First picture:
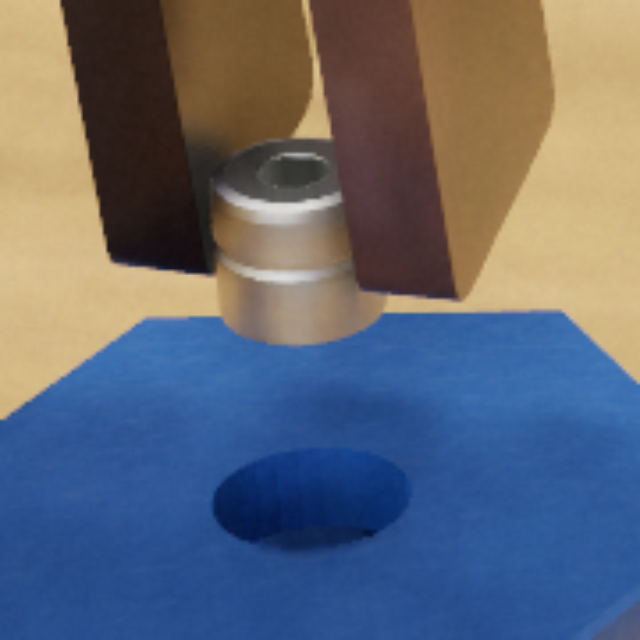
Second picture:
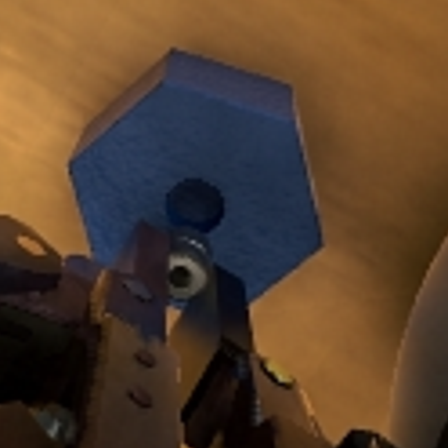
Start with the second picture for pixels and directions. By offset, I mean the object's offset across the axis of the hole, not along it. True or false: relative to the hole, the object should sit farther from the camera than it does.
False
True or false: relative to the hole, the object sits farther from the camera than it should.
True
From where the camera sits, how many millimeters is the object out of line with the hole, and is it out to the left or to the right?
0.6 mm, to the left
